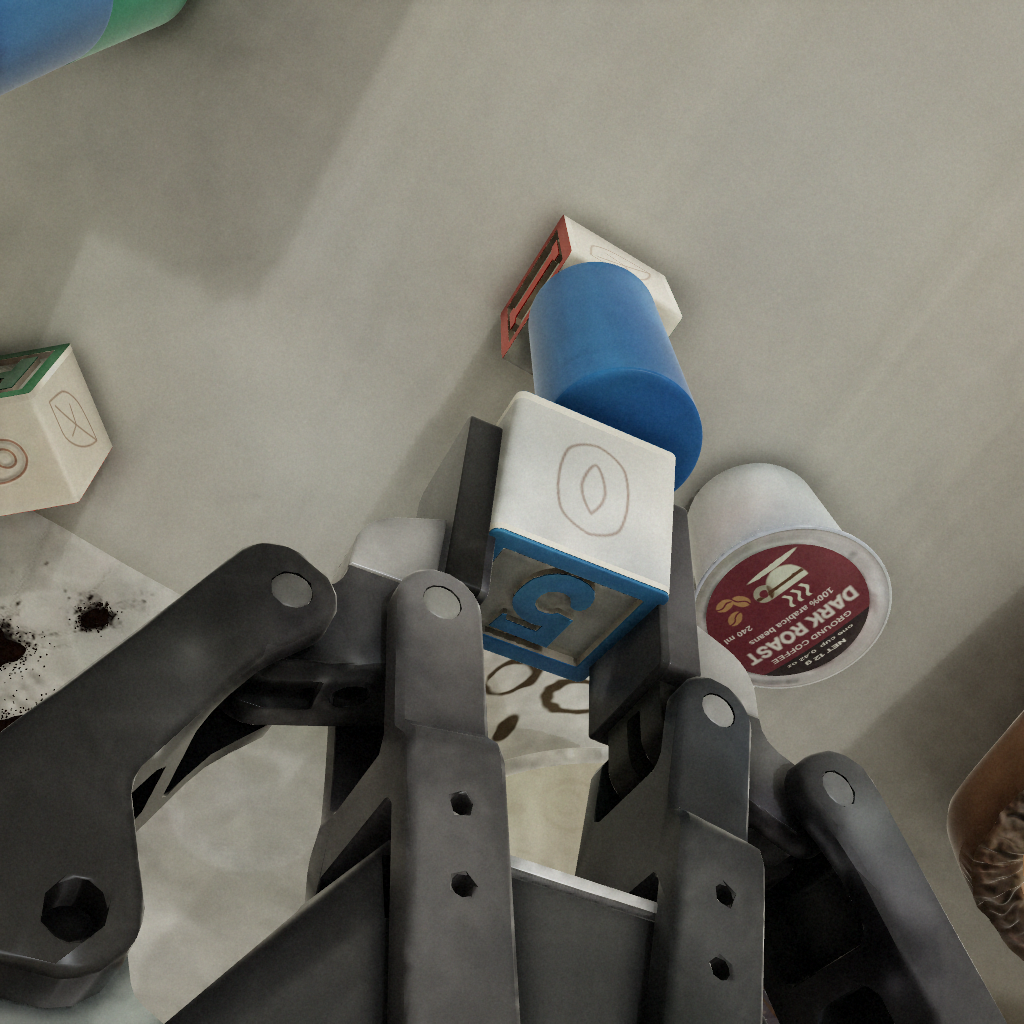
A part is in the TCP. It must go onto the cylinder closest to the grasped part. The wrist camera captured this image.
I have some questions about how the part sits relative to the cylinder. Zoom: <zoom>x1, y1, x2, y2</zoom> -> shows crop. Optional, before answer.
<zoom>220, 270, 770, 820</zoom>
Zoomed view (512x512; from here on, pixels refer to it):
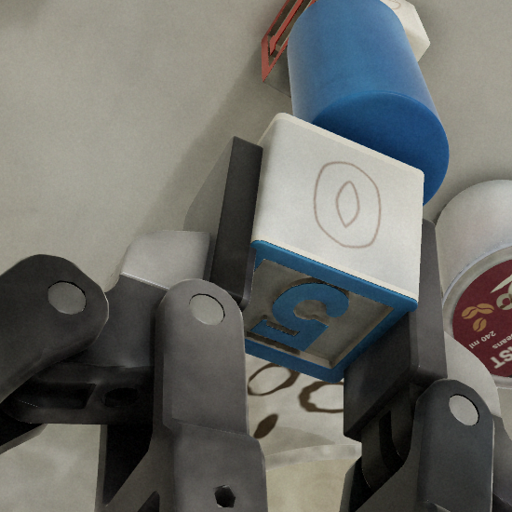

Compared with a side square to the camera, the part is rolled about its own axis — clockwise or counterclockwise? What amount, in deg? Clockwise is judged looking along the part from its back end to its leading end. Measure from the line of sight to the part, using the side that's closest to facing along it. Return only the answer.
Clockwise, 21°

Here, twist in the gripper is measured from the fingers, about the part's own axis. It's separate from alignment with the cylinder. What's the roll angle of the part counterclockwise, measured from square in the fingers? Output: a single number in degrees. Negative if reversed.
+1

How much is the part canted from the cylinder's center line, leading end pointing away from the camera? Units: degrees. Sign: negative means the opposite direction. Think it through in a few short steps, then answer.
Leading end at [316, 190]
20 mm back along its center line: [304, 275]
If it were straight, that would be at [324, 248]
The difference has a component of 28.0 px away from the camera
At about 4.94 px/mm, that's 28.0 / 4.94 = 5.7 mm
Its back end leans asin(5.7 / 20) = 17° that way, so its leading end points toward the camera
Answer: -17

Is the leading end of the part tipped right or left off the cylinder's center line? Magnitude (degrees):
Right, 12°
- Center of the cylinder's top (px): [374, 161]
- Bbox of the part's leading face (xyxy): [214, 108, 427, 260]
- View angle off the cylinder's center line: 28°
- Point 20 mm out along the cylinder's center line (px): [386, 213]
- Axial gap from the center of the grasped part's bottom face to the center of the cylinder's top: 8.7 mm
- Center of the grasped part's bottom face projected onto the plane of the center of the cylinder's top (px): [314, 168]
